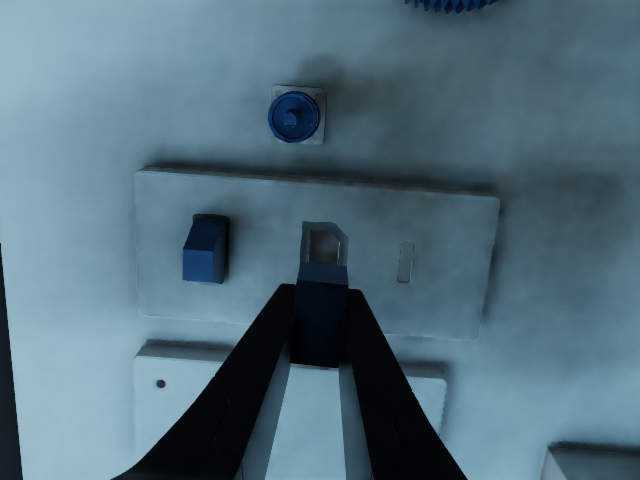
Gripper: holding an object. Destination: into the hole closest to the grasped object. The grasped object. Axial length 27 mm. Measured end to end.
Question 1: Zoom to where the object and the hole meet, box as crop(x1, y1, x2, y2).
crop(220, 200, 410, 390)
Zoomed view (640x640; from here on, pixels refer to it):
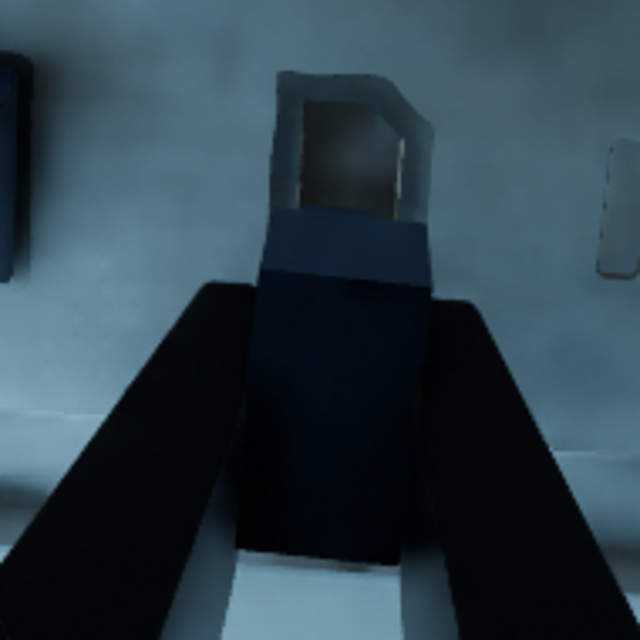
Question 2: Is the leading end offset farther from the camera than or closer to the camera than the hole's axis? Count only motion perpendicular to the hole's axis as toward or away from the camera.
farther
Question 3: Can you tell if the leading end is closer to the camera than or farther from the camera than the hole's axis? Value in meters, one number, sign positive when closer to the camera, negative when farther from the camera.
-0.002
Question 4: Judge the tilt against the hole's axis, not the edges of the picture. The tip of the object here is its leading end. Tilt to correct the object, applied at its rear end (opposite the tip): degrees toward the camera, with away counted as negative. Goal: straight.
-3°
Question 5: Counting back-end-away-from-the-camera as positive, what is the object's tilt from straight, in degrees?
-3 degrees
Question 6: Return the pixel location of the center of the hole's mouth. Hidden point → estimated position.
[348, 194]
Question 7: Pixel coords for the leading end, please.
[339, 301]
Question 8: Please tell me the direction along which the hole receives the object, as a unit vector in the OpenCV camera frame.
[0.02, -0.26, 0.96]
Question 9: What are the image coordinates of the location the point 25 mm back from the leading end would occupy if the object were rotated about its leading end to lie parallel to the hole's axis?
[331, 427]
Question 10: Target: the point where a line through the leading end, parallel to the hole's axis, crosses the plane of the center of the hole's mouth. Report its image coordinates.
[344, 211]
